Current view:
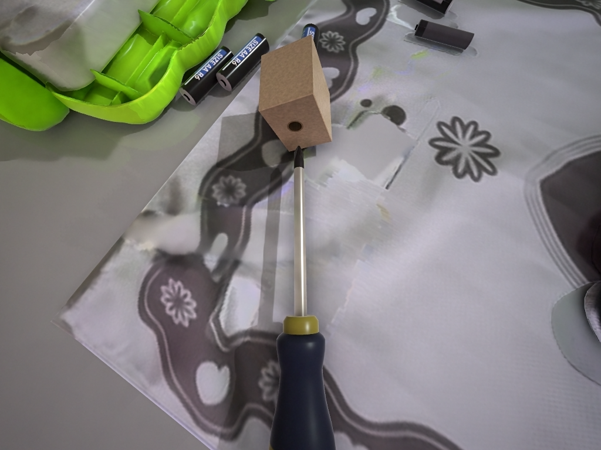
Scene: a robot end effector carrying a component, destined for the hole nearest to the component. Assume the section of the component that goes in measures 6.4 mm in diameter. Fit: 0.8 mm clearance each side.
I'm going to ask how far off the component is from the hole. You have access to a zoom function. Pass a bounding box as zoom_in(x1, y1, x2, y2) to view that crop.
zoom_in(240, 100, 340, 200)
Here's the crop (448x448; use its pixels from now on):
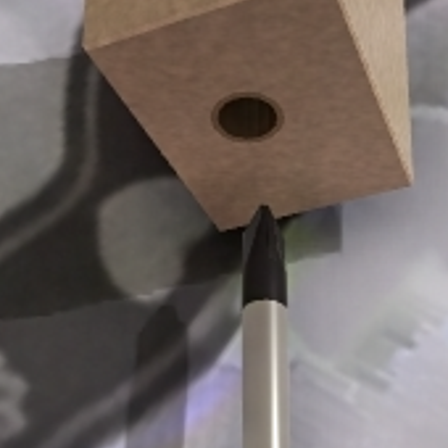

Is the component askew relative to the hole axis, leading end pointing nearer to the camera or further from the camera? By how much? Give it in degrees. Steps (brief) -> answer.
If it were straight, the component would be seen about 55° from end-on
It's seen about 52° from end-on
Its rear end leans 55 - 52 = 3° nearer to the camera, so its leading end points further from the camera
=> Further, 3°

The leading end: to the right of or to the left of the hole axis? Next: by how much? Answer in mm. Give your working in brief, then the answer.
Leading end at [263, 207], hole at [247, 118]
Gap along the axis ≈ 7.4 mm
Pushed straight in, it lands at [263, 162]
Its miss has a component of 15.7 px to the right
Scale that way ≈ 7.25 px/mm
Offset = 15.7 / 7.25 = 2.2 mm
=> Right, 2.2 mm

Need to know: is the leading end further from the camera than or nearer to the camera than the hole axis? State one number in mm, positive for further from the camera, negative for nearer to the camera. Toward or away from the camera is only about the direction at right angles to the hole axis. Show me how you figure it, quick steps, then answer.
Leading end at [263, 207], hole at [247, 118]
Gap along the axis ≈ 7.4 mm
Pushed straight in, it lands at [263, 162]
Its miss has a component of 43.5 px further from the camera
Scale that way ≈ 4.91 px/mm
Offset = 43.5 / 4.91 = 8.9 mm
=> 8.9

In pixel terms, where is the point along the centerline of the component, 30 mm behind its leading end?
[265, 399]

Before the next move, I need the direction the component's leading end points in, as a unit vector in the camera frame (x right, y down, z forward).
[-0.01, -0.95, 0.31]

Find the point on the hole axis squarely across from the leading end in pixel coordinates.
[247, 166]
